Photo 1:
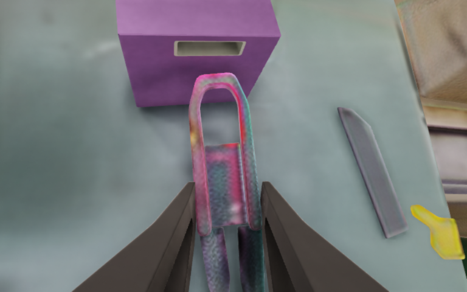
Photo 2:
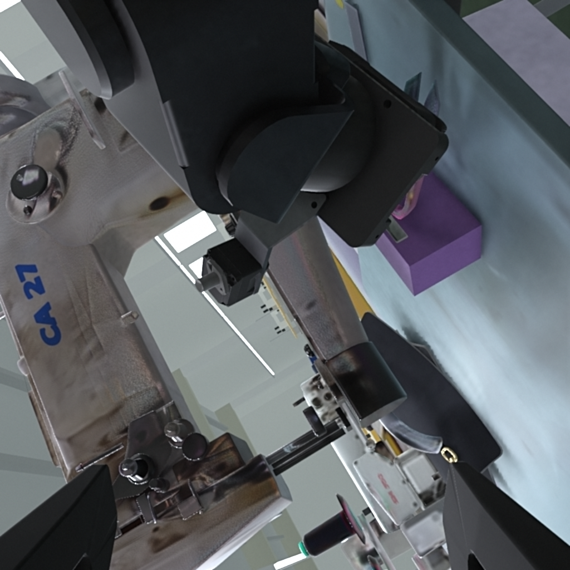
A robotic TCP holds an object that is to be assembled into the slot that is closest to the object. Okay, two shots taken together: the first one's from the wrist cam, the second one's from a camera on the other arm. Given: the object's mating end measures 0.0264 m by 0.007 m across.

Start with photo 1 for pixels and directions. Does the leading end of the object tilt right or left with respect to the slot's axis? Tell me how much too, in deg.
6° right
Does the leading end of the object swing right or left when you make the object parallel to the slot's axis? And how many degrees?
6° left
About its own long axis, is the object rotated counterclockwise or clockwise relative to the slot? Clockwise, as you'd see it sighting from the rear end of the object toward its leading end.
counterclockwise
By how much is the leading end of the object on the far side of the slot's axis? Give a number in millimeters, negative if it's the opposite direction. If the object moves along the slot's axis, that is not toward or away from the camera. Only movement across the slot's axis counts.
5.6
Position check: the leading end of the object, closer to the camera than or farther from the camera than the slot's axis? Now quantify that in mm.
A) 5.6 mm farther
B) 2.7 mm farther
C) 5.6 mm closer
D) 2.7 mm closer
A
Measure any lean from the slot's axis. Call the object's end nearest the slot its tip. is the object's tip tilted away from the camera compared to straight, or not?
no
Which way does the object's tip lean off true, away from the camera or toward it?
Toward
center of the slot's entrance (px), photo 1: [210, 48]
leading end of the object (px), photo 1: [215, 75]
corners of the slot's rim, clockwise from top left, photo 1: [177, 41], [243, 41], [238, 54], [177, 55]
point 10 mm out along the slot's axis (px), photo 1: [214, 68]
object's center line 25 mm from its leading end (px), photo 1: [221, 132]
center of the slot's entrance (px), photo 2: [391, 225]
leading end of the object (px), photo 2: [394, 211]
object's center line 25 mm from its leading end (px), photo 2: [401, 184]
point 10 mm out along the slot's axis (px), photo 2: [389, 216]
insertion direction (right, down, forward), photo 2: [0.26, 0.49, 0.83]
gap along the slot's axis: 9.8 mm
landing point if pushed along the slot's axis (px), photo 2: [396, 220]
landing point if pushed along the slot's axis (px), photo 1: [212, 56]
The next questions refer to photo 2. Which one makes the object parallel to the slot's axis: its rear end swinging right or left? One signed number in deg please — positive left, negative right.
16
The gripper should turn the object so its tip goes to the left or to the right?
So the tip goes to the right.
